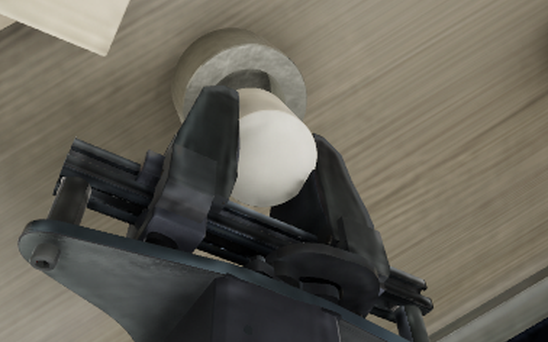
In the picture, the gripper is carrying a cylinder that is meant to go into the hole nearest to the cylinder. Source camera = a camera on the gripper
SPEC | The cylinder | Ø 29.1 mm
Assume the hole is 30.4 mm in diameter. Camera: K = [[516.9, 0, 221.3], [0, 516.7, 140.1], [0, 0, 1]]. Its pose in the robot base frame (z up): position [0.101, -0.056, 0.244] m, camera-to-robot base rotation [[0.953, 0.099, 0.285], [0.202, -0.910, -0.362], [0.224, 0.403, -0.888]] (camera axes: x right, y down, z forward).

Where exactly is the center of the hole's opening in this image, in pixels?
(246, 108)
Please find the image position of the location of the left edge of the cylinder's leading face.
(205, 132)
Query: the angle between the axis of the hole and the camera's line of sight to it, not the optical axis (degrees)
26°
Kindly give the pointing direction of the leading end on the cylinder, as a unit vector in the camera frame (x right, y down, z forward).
[-0.13, -0.30, 0.94]
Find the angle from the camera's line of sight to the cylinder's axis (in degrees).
19°
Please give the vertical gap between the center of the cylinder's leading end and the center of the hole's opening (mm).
20 mm
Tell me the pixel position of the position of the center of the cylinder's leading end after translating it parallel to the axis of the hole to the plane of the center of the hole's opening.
(233, 109)
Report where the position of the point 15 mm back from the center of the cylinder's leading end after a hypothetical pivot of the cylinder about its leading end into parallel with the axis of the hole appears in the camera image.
(261, 148)
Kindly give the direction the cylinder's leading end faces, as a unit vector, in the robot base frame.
[0.12, -0.09, -0.99]
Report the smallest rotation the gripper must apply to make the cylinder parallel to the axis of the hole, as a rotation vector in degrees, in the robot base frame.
[5, 7, 0]
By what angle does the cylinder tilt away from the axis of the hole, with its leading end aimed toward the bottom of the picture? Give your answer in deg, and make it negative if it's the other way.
7
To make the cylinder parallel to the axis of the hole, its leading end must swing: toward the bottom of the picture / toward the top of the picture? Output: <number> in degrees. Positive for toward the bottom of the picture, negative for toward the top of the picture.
-7
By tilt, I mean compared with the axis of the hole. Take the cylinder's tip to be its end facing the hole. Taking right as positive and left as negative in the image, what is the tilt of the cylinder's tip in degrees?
6°
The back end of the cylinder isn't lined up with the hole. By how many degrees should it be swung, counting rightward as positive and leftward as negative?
+6°
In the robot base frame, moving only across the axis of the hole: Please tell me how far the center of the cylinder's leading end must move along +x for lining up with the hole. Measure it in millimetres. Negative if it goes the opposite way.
5
